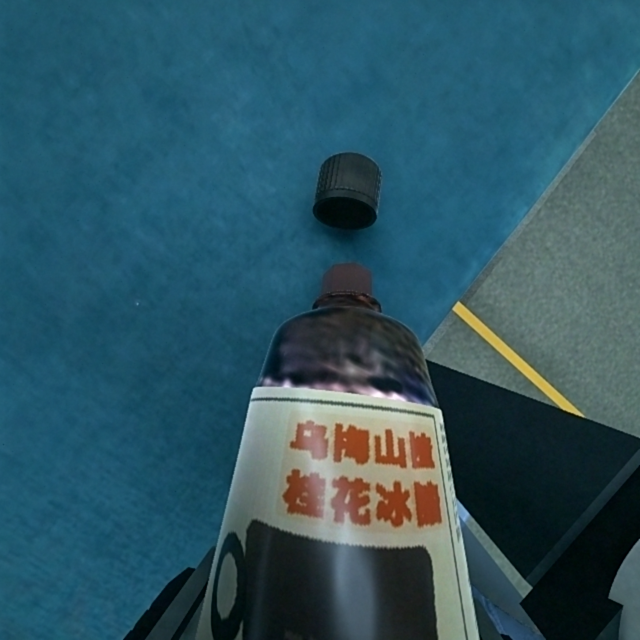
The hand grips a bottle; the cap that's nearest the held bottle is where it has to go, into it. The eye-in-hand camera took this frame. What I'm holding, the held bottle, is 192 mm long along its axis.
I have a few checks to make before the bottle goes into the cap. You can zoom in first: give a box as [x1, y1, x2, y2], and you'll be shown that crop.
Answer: [180, 150, 550, 520]
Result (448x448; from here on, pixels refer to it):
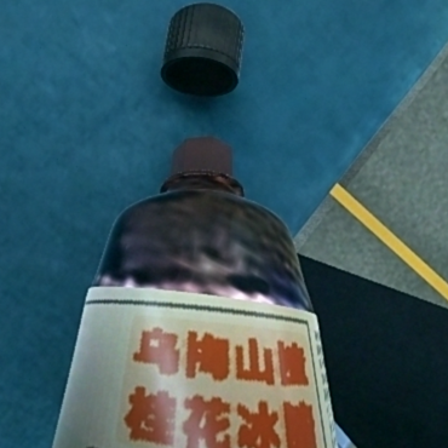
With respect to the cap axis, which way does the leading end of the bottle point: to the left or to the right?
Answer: Left
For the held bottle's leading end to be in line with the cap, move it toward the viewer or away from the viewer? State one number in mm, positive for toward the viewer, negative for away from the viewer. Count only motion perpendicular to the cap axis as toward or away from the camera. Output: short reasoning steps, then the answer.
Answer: Leading end at (202, 156), cap at (198, 79)
Gap along the axis ≈ 29.1 mm
Pushed straight in, it lands at (213, 87)
Its miss has a component of 6.1 px away from the viewer
Scale that way ≈ 1.27 px/mm
Offset = 6.1 / 1.27 = 4.8 mm
Answer: 4.8
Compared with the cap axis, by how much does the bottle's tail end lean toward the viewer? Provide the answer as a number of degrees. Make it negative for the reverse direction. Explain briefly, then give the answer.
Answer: If it were straight, the bottle would be seen about 78° from end-on
It's seen about 51° from end-on
Its tail end leans 78 - 51 = 27° toward the viewer, so its leading end points away from the viewer
Answer: 27
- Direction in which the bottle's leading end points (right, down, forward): [0.09, -0.88, 0.46]
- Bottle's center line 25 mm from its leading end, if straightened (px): (193, 216)
